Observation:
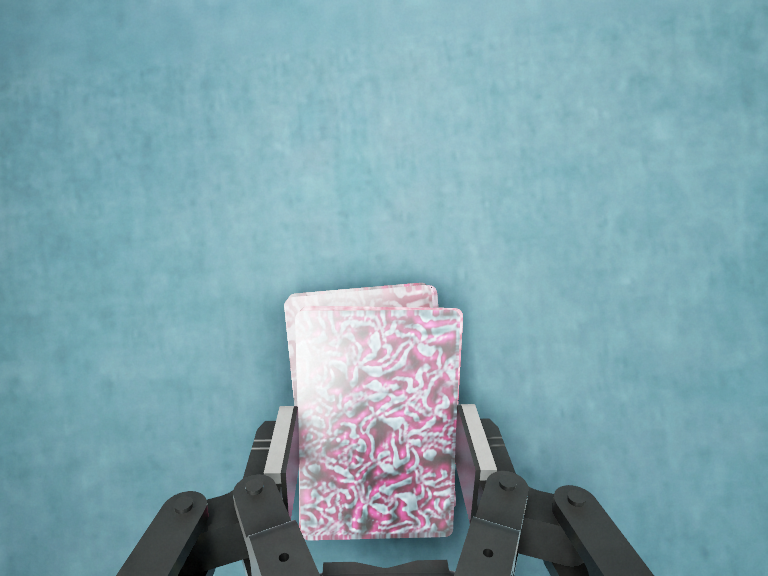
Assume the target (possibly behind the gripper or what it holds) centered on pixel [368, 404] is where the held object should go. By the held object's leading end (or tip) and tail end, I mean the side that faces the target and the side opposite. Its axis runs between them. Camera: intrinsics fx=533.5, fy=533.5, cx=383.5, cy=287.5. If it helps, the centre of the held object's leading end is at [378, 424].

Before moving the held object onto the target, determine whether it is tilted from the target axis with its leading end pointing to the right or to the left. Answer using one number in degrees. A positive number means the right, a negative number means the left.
-6
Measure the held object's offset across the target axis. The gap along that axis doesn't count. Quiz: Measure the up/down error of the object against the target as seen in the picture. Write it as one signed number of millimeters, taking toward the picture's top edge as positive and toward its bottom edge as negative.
-4 mm
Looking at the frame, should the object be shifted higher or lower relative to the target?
Higher
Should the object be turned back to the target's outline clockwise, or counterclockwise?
counterclockwise
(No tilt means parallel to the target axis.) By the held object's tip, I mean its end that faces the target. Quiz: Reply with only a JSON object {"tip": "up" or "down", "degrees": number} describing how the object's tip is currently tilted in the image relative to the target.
{"tip": "up", "degrees": 10}
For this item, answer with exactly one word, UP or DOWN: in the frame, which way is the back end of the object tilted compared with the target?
DOWN
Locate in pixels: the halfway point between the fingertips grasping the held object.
[377, 429]
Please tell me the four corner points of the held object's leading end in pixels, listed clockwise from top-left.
[297, 304], [463, 307], [450, 532], [299, 533]
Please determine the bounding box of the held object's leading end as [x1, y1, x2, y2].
[297, 304, 463, 533]
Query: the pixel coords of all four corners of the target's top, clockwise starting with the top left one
[283, 296], [433, 283], [454, 513], [305, 523]
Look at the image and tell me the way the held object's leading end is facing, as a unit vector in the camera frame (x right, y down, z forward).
[-0.04, -0.19, 0.98]
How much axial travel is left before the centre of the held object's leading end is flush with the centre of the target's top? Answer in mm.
Can't tell exactly from nearly end-on: roughly 6 to 29 mm. A look from the side would settle it.
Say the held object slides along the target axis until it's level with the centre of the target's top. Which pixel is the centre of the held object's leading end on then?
[380, 415]
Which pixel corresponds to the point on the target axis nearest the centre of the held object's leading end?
[366, 412]
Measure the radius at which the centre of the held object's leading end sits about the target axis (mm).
6 mm
